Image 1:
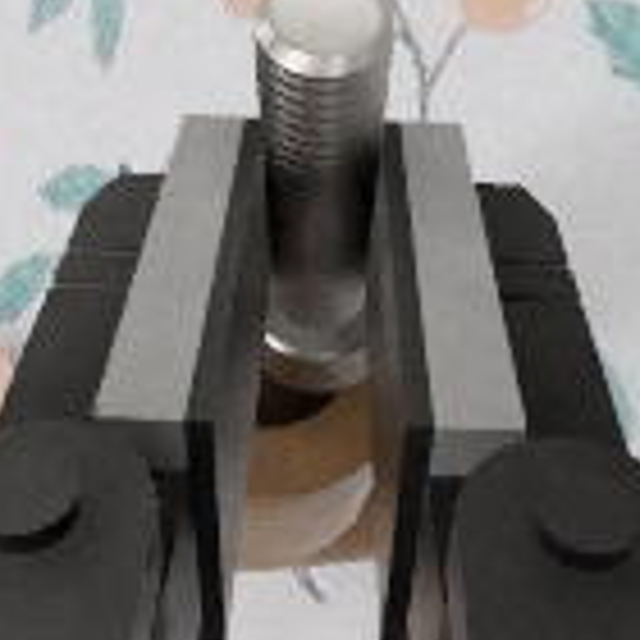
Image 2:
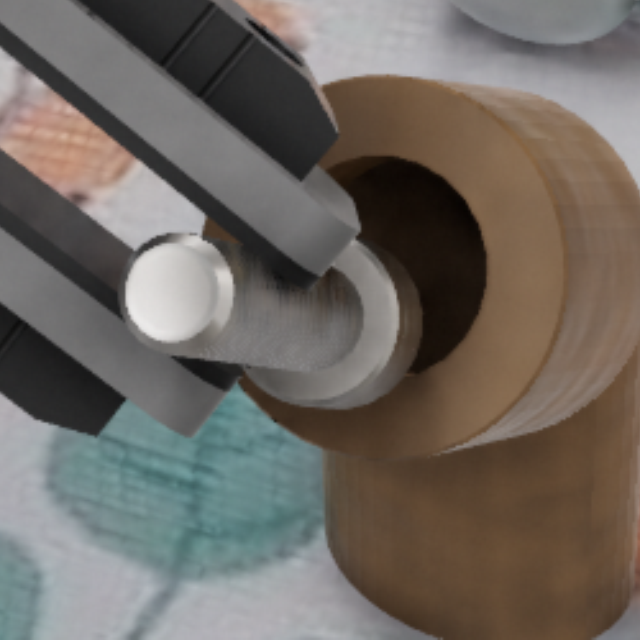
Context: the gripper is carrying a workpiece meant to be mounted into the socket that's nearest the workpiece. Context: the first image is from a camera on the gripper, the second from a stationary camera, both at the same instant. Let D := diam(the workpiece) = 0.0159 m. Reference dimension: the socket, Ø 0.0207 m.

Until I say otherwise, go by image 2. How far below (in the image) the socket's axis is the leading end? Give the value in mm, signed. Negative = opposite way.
5

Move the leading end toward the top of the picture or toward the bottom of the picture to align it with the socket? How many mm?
up, 5 mm
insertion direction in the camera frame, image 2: [0.40, 0.05, 0.92]
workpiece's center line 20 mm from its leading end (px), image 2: [279, 311]
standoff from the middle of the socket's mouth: 2 mm
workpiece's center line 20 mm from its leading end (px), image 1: [319, 236]
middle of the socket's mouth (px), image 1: [264, 341]

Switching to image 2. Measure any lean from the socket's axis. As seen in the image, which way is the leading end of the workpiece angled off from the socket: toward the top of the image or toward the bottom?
bottom

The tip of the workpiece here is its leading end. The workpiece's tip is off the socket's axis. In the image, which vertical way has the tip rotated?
Down
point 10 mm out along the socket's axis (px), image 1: [269, 299]
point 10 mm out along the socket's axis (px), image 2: [344, 269]
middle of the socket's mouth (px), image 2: [378, 267]
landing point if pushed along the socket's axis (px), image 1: [315, 337]
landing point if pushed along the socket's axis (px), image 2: [348, 321]
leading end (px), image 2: [341, 322]

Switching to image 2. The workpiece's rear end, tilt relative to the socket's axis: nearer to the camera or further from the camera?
nearer

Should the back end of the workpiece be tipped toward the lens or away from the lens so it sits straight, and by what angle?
Away from the lens, 3°
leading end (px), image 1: [317, 329]

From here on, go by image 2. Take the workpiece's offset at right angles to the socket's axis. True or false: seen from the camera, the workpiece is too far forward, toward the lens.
False

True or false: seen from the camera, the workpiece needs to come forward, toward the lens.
True
